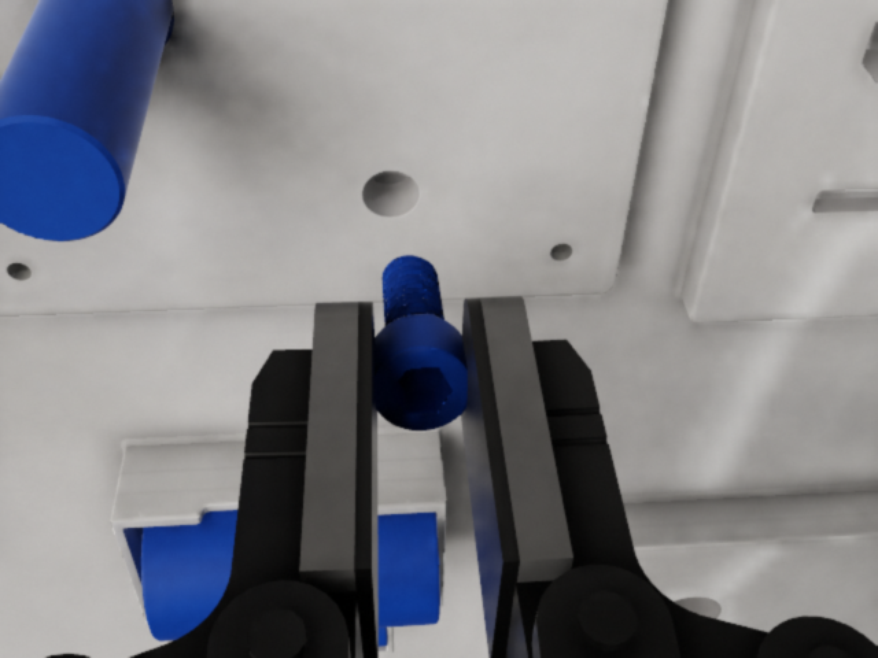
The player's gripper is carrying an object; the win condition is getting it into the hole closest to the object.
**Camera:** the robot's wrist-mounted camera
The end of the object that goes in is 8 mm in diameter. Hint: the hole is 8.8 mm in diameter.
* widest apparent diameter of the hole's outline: 56 px
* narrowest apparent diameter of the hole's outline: 45 px
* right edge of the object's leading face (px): (437, 275)
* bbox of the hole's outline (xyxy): [363, 171, 419, 217]
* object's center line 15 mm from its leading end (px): (415, 333)
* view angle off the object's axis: 29°
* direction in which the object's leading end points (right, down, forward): [-0.08, -0.53, 0.85]
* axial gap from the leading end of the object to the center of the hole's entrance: 21 mm
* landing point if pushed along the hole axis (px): (402, 194)
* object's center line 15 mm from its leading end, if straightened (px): (416, 350)
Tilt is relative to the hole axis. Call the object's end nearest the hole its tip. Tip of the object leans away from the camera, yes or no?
Yes
